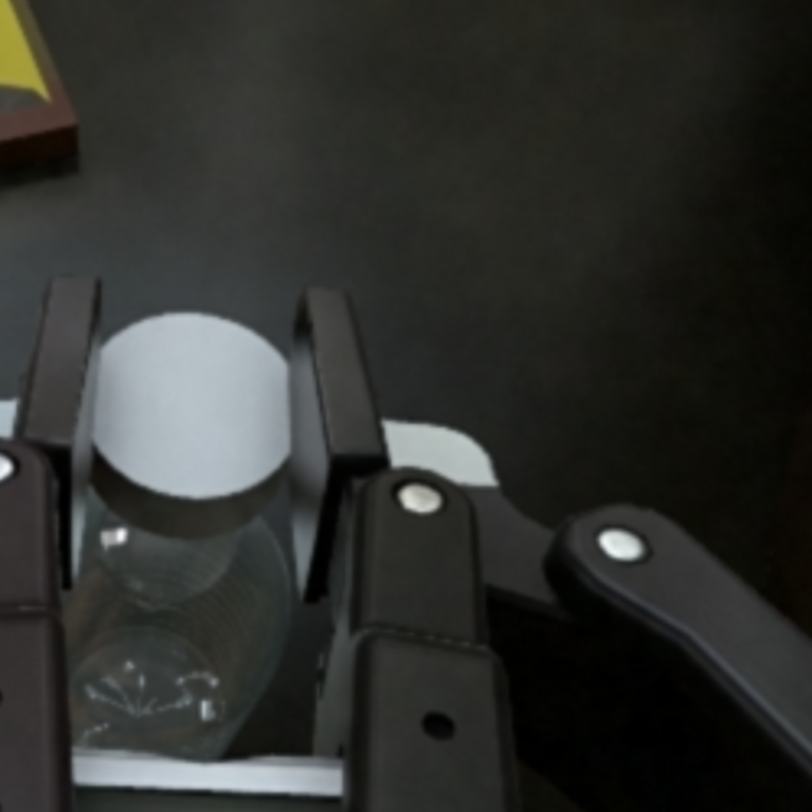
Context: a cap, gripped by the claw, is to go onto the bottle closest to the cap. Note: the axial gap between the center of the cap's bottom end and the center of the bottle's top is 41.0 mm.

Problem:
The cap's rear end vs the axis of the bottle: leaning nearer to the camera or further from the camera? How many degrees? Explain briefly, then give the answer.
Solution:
If it were straight, the cap would be seen about 25° from end-on
It's seen about 32° from end-on
Its rear end leans 32 - 25 = 7° further from the camera, so its bottom points nearer to the camera
Final answer: Further, 7 degrees

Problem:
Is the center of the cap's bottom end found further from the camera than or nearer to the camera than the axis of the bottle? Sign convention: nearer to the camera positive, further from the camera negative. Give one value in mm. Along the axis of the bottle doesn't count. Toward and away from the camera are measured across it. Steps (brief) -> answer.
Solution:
Bottom at (184, 447), bottle at (171, 519)
Gap along the axis ≈ 41.0 mm
Pushed straight on, it lands at (168, 544)
Its miss has a component of 24.4 px nearer to the camera
Scale that way ≈ 5.26 px/mm
Offset = 24.4 / 5.26 = 4.6 mm
Final answer: +4.6
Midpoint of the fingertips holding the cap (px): (194, 346)
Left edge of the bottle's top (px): (101, 508)
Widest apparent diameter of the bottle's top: 141 px
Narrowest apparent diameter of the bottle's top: 131 px
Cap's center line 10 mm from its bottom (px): (191, 408)
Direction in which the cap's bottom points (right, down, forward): [-0.09, 0.53, 0.84]
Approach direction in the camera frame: [-0.08, 0.43, 0.90]
